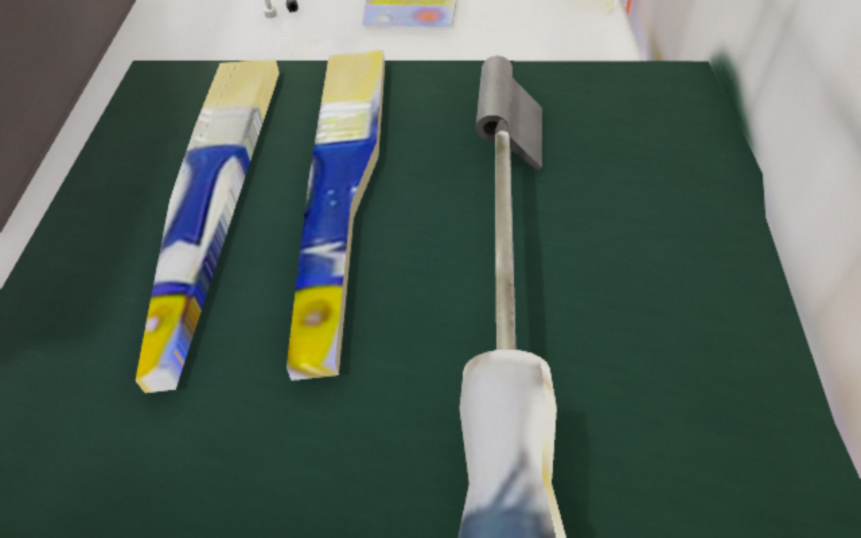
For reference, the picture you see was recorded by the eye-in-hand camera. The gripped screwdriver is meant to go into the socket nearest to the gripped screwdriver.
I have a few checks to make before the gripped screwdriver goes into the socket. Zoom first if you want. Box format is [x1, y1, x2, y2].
[430, 50, 570, 190]
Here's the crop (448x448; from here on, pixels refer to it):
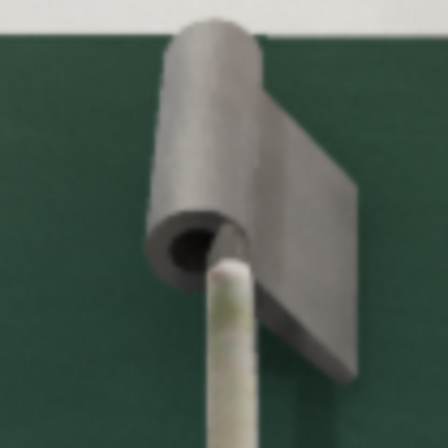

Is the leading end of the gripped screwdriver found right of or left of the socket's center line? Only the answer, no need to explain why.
Right

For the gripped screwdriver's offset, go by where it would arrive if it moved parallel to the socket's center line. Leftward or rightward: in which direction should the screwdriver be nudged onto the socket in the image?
Leftward

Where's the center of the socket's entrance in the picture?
(198, 251)

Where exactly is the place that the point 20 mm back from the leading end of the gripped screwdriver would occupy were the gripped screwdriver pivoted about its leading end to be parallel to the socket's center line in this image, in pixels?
(222, 330)

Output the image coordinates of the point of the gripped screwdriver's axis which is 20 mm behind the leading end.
(232, 330)

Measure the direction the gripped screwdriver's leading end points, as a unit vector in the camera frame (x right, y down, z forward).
[0.05, -0.78, 0.63]

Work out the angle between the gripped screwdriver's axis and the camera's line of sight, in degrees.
38

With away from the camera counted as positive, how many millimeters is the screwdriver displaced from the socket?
-6.1 mm

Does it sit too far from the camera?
No.

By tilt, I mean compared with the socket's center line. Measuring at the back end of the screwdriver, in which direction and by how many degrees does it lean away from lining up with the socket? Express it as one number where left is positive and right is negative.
-4°

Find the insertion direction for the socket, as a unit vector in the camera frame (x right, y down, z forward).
[0.11, -0.78, 0.62]

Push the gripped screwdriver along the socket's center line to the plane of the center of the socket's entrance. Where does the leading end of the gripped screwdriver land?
(229, 216)

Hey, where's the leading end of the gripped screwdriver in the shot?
(228, 228)
